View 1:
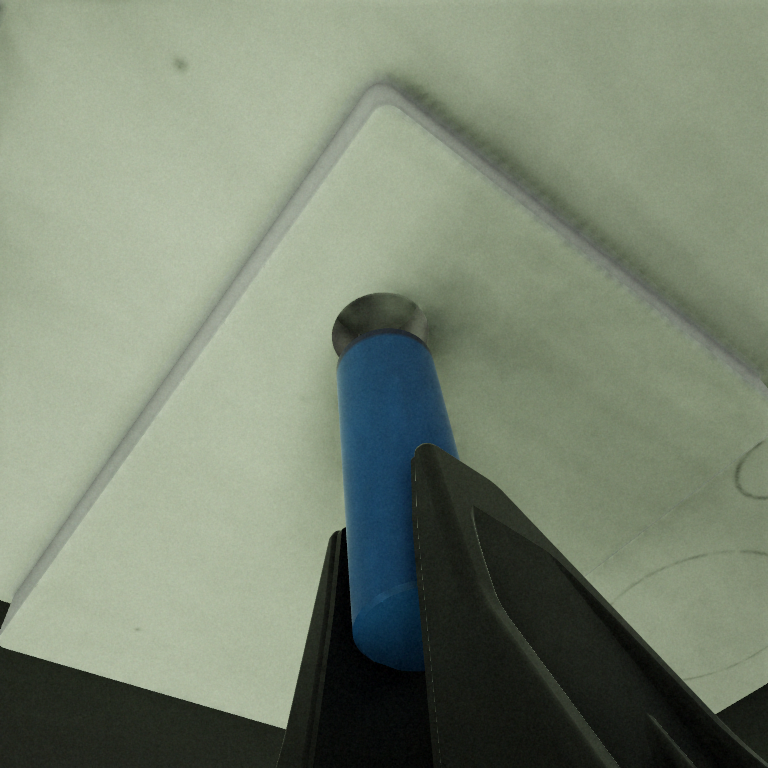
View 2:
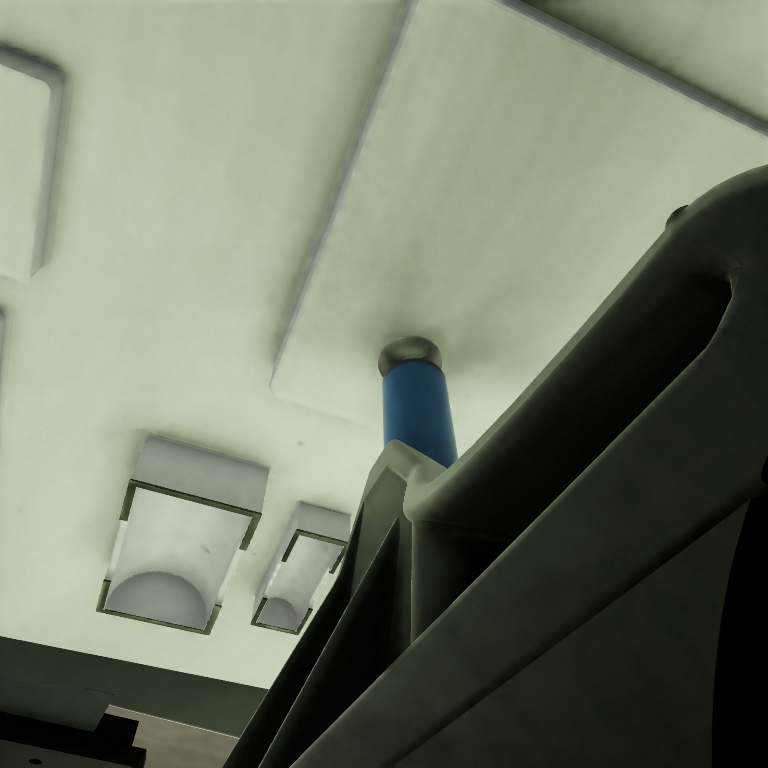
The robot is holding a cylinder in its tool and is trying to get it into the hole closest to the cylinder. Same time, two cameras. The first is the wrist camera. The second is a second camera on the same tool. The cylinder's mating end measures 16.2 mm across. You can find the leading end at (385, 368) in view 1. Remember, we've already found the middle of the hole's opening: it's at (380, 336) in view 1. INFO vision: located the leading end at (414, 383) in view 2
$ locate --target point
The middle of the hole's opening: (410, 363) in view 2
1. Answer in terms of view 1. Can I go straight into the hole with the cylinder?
Yes. It's lined up and straight, so guide it straight in.
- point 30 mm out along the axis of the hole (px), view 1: (399, 449)
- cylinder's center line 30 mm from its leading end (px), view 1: (407, 498)
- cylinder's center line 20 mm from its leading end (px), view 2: (418, 434)
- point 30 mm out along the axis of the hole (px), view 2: (416, 437)
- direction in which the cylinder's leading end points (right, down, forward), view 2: [-0.01, -0.58, 0.81]
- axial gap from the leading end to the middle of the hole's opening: 9.3 mm
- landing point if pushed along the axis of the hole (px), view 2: (412, 363)
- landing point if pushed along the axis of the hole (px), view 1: (380, 338)
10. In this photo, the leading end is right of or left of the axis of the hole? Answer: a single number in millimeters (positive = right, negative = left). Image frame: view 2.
+0.5
